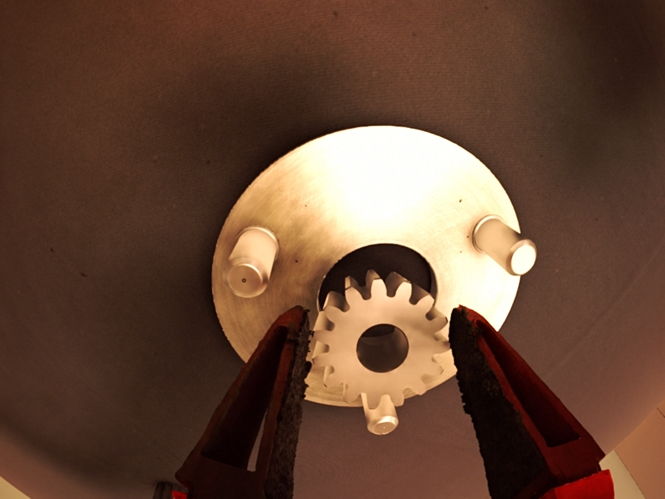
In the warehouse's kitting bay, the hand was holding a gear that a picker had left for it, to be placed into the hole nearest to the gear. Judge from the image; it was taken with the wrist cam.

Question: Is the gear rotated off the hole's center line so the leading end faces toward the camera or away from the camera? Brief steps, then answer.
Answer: If it were straight, the gear would be seen about 39° from end-on
It's seen about 17° from end-on
Its tail end leans 39 - 17 = 22° toward the camera, so its leading end points away from the camera
Final answer: Away

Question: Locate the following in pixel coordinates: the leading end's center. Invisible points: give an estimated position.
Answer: (375, 325)

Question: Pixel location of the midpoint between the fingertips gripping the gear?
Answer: (381, 333)

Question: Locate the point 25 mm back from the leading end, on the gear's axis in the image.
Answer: (382, 348)

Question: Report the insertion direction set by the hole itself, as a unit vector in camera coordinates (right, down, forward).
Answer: [-0.07, -0.39, 0.92]

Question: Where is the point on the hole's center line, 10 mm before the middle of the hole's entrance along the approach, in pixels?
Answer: (384, 314)

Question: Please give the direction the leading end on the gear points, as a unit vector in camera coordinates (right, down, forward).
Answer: [0.04, -0.03, 1.00]

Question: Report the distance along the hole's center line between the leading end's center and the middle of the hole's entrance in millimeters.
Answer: 15.1 mm

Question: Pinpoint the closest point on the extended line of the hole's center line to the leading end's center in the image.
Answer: (387, 322)

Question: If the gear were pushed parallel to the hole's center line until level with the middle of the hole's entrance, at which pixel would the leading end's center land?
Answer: (368, 304)
